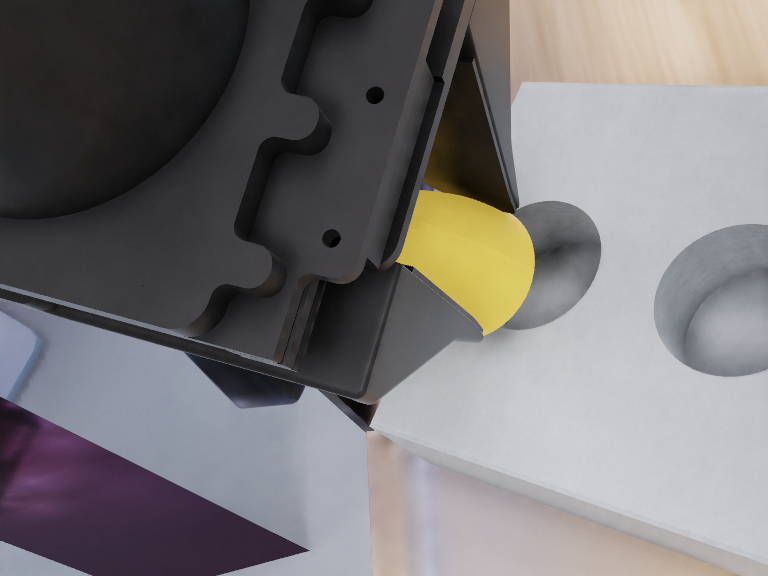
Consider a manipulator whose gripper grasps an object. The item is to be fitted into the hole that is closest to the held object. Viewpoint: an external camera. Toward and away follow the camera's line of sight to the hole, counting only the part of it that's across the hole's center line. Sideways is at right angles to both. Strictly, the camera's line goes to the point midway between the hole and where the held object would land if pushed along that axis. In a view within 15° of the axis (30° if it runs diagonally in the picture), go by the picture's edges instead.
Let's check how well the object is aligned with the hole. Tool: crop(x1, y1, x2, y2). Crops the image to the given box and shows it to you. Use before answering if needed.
crop(300, 70, 690, 460)
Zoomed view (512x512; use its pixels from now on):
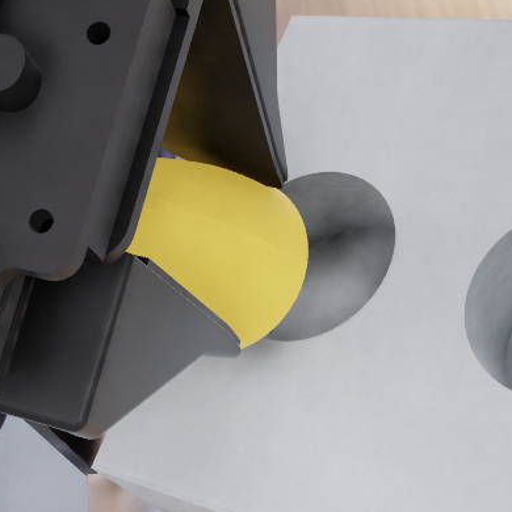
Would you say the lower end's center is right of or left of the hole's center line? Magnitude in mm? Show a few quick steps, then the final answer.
Lower end at x=226, y=266, hole at x=304, y=254
Gap along the axis ≈ 7.4 mm
Pushed straight in, it lands at x=246, y=284
Its miss has a component of 63.0 px left
Scale that way ≈ 5.55 px/mm
Offset = 63.0 / 5.55 = 11.4 mm
So: 11.4 mm left
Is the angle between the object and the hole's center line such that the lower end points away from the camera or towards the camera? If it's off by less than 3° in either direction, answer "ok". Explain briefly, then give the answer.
Lower end at x=226, y=266
20 mm back along its center line: x=167, y=230
If it were straight, that would be at x=169, y=211
The difference has a component of 10.8 px towards the camera
At about 4.27 px/mm, that's 10.8 / 4.27 = 2.5 mm
Its upper end leans asin(2.5 / 20) = 7° that way, so its lower end points away from the camera
So: Away
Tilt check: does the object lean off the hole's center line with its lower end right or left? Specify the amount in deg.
7° right
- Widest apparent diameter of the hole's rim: 192 px
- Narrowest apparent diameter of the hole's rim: 148 px
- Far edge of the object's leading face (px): x=175, y=214
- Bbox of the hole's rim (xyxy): [220, 171, 395, 341]
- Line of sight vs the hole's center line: 39°
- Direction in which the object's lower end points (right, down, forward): [0.56, 0.28, 0.78]
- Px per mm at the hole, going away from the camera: 4.3
